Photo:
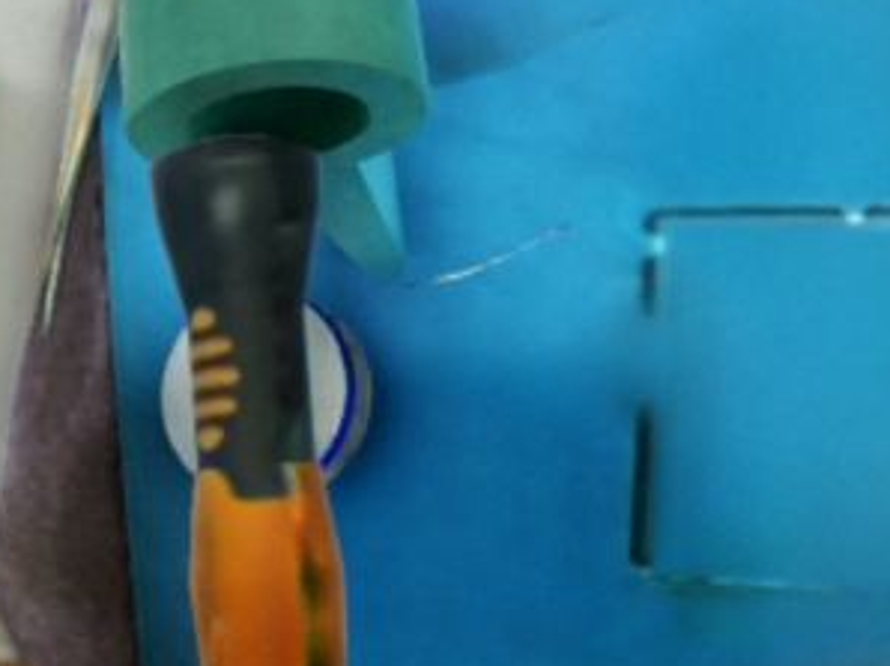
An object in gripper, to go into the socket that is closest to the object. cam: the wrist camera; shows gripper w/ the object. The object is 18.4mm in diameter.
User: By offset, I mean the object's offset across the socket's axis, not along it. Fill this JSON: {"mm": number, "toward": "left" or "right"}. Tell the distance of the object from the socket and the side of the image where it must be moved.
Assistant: {"mm": 5, "toward": "right"}

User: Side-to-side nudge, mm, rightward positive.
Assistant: 5 mm

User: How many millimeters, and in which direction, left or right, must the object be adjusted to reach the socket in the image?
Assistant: 5 mm, right

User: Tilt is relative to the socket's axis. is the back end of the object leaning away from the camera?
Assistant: yes

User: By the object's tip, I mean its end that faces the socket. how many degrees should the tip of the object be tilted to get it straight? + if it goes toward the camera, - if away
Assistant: -3°

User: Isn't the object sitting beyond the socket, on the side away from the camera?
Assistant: No

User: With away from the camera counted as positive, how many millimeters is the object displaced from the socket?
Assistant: -5 mm
